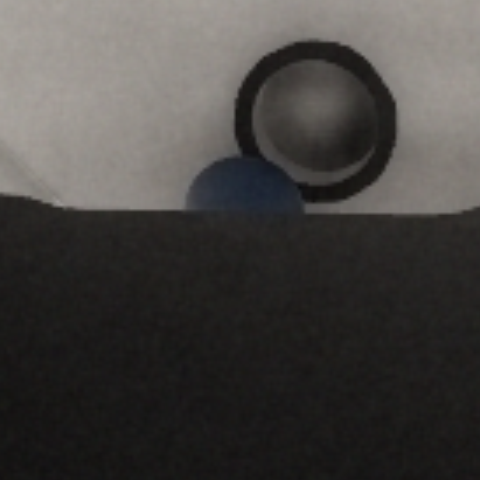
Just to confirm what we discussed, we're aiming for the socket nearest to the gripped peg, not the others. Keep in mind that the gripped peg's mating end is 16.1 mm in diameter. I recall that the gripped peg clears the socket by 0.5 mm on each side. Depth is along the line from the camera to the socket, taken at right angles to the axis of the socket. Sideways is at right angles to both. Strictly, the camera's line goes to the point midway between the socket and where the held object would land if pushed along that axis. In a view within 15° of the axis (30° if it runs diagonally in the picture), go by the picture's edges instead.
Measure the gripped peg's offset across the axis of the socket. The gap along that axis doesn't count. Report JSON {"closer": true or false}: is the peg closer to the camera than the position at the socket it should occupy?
{"closer": false}

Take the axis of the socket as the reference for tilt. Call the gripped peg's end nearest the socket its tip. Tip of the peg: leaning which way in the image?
Left

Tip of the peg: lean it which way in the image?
Right

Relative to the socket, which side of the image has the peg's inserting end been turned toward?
Left

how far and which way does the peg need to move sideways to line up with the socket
2.2 mm right
